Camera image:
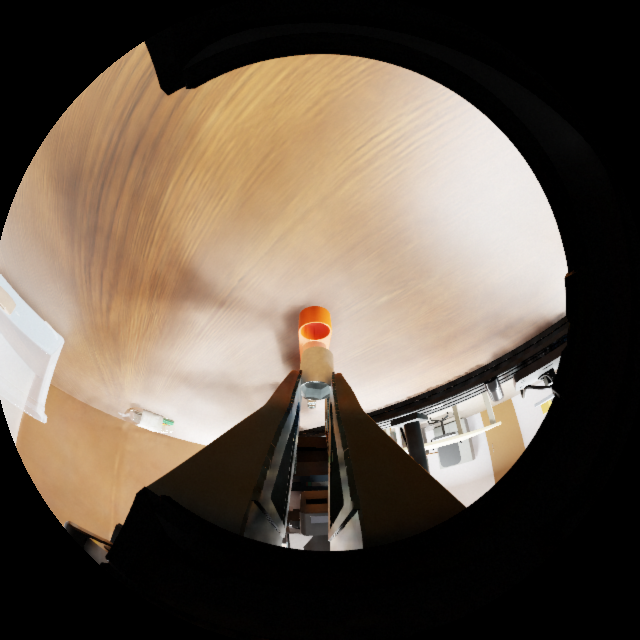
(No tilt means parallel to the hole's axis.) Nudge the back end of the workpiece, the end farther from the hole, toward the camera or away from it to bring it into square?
Away from it
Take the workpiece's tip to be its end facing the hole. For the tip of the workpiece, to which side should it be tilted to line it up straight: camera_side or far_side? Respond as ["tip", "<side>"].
["tip", "camera_side"]
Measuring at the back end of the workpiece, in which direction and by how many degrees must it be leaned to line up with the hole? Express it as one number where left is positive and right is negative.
-3°
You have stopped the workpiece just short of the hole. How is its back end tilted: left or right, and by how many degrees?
Left, 3°
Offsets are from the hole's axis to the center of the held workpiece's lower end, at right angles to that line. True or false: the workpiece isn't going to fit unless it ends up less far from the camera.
False
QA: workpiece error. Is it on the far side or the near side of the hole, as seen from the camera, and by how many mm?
Near side, 3 mm
